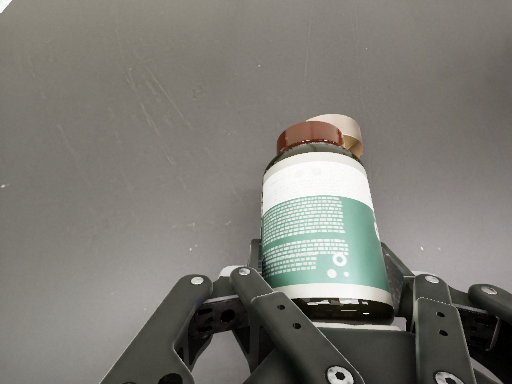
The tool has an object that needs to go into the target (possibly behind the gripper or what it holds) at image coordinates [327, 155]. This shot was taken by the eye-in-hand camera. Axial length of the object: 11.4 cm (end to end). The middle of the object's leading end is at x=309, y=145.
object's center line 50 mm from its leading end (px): x=314, y=209
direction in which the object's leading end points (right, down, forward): [0.04, -0.85, 0.52]
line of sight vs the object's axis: 50 degrees
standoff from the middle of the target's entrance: 8.1 mm
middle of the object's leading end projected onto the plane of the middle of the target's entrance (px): x=308, y=135
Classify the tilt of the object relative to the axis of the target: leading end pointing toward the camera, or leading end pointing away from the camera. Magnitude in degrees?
away, 4 degrees
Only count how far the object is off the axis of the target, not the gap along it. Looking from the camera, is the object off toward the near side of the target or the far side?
Near side
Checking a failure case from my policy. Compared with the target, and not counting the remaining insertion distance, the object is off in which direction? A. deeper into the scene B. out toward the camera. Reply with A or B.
B
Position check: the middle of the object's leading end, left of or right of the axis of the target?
left
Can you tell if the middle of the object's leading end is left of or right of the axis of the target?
left
